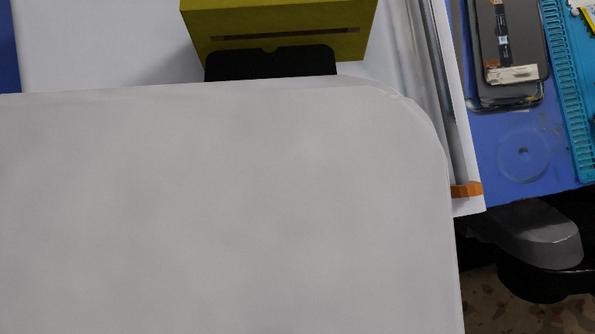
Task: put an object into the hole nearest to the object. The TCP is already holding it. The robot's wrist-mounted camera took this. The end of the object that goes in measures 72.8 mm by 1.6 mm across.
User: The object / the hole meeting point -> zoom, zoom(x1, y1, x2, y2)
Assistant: zoom(100, 0, 380, 280)
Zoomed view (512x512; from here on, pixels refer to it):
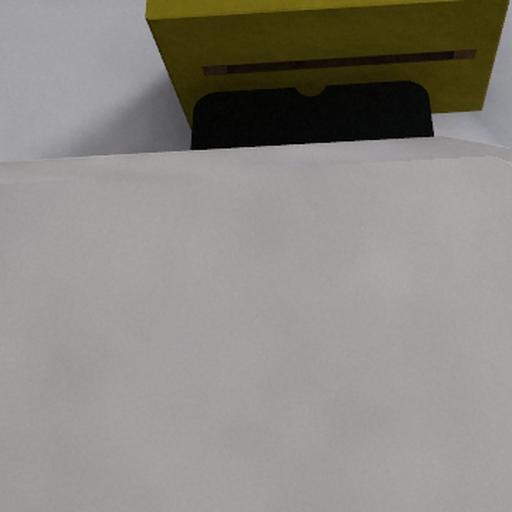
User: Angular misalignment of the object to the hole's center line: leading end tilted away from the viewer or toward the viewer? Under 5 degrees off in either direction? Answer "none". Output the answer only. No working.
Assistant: none
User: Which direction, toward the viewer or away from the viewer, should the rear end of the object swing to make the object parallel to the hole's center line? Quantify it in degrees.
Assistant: 1 degree away
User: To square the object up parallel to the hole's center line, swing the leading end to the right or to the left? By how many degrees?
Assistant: 1 degree left
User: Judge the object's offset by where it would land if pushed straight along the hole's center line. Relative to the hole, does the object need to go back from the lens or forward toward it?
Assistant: Back from the lens, 2.8 mm.
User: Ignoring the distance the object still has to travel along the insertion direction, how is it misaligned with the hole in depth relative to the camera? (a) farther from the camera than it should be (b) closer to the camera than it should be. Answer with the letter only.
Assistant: b
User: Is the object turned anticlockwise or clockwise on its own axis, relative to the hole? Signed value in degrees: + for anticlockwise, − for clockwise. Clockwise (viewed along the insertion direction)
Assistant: 1
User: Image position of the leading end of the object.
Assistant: [310, 88]
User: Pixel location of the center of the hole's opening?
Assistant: [339, 62]
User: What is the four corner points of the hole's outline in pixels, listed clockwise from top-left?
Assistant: [224, 65], [454, 51], [452, 59], [226, 73]
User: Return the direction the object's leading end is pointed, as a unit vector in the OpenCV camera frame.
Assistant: [-0.06, -0.91, 0.41]
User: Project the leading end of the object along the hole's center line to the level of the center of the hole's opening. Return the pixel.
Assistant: [309, 57]
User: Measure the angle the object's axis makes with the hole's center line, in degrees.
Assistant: 1
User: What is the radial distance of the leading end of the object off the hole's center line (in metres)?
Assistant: 0.0102
